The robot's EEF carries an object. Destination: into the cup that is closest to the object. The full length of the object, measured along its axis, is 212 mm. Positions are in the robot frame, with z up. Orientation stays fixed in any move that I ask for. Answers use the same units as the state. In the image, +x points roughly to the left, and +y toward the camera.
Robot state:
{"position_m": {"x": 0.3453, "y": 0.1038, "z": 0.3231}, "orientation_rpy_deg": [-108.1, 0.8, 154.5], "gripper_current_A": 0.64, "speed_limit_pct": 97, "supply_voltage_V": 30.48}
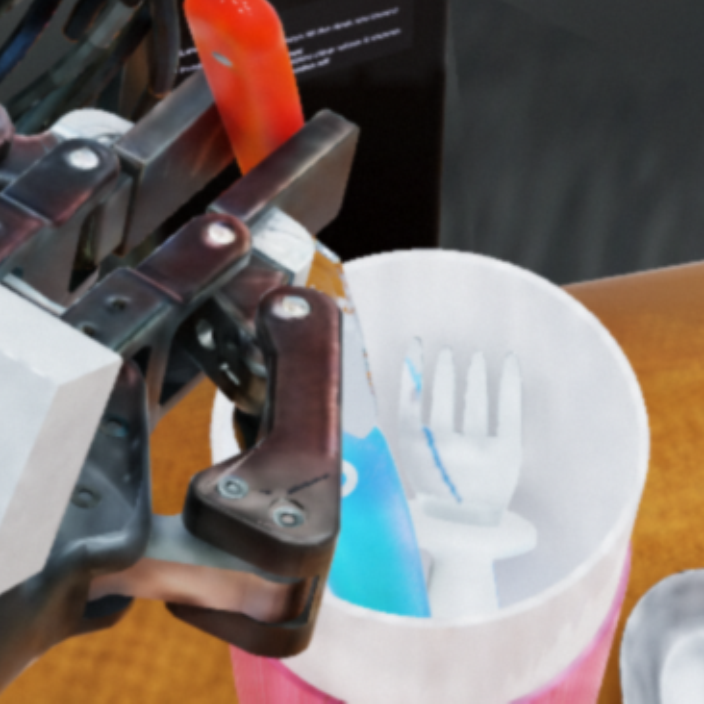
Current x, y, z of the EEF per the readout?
{"x": 0.3453, "y": 0.1038, "z": 0.3231}
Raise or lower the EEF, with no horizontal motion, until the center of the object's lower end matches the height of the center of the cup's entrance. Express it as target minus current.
{"x": 0.0000, "y": 0.0000, "z": -0.0077}
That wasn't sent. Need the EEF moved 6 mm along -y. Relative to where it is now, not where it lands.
{"x": 0.0000, "y": -0.0060, "z": 0.0000}
